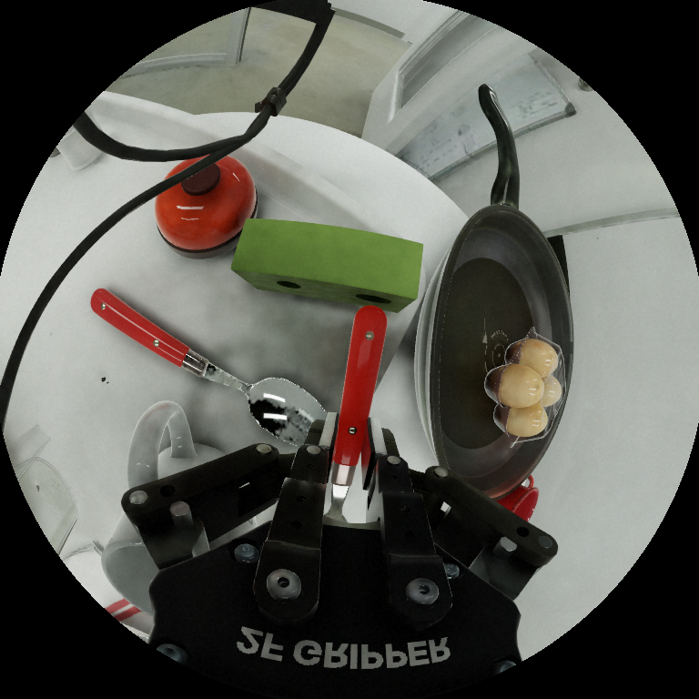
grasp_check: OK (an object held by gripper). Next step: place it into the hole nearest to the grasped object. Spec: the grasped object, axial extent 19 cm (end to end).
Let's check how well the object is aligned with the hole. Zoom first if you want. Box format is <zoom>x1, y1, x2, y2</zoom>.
<zoom>320, 280, 460, 420</zoom>
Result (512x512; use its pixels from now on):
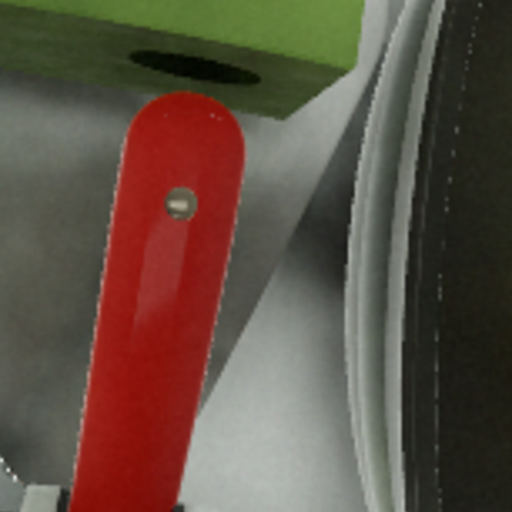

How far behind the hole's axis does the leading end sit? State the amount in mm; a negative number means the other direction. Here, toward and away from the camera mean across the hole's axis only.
1.8

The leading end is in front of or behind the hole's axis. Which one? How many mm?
Behind, 1.8 mm

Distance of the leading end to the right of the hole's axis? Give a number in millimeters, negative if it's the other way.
0.6

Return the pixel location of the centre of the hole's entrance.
(194, 68)

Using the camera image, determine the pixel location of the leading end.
(194, 93)

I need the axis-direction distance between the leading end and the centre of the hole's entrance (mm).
3.3 mm

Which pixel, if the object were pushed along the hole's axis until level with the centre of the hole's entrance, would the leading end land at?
(198, 72)
